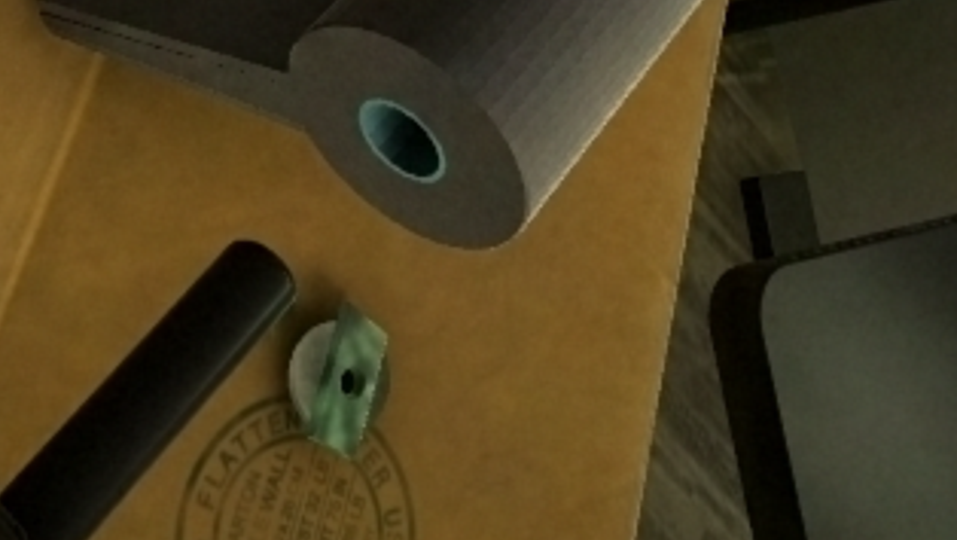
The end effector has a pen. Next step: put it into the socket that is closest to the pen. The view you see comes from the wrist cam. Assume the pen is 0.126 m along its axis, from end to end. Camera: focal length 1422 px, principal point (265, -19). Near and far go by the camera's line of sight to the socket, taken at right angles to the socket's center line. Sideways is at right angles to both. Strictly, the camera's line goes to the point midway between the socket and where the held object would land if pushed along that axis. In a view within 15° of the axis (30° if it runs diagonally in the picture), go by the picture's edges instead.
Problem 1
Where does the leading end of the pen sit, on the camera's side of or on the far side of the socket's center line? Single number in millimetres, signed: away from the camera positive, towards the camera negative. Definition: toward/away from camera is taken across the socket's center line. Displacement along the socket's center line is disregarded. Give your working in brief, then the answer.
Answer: Leading end at (269, 264), socket at (401, 141)
Gap along the axis ≈ 28.6 mm
Pushed straight in, it lands at (399, 119)
Its miss has a component of 15.2 px towards the camera
Scale that way ≈ 3.87 px/mm
Offset = 15.2 / 3.87 = 3.9 mm
So: -3.9

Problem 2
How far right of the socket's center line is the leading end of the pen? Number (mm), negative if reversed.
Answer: -2.1

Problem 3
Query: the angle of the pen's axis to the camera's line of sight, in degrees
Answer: 65

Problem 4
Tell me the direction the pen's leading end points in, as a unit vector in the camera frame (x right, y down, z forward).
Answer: [0.61, -0.58, 0.55]

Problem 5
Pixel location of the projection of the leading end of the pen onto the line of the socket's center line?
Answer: (272, 285)

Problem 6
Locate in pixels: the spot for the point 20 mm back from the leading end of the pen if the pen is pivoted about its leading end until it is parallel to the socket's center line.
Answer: (163, 382)
